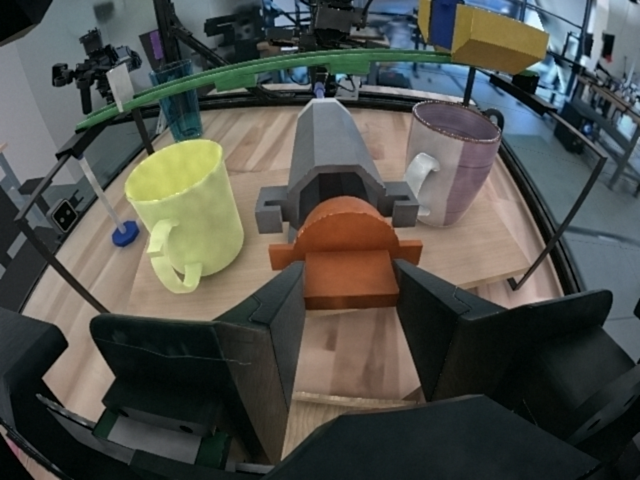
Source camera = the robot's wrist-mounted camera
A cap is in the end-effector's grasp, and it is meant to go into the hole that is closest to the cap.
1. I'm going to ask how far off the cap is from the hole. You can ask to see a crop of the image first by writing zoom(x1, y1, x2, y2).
zoom(230, 130, 440, 340)
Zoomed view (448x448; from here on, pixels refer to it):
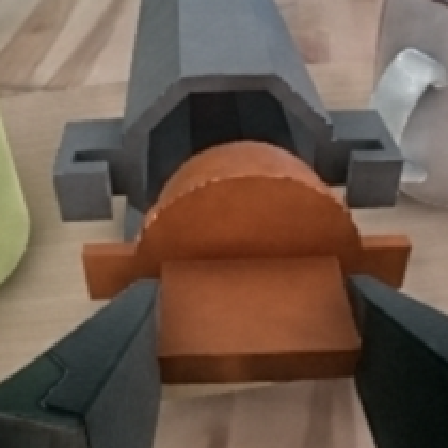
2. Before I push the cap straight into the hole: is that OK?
No. Swing the cap's back end 3° away from the camera, pivoting on its leading end. Move the cap 0.16 cm left and 0.57 cm toward the camera. Then slide it straight in.
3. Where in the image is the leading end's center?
[241, 210]
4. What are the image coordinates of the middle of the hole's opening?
[228, 167]
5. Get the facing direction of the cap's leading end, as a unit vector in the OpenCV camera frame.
[0.00, -0.60, 0.80]
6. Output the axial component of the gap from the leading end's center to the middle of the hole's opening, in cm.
0.95 cm
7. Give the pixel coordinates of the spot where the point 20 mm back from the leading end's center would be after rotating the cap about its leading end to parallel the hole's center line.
[251, 272]
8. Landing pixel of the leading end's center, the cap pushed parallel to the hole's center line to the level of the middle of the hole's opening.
[238, 186]
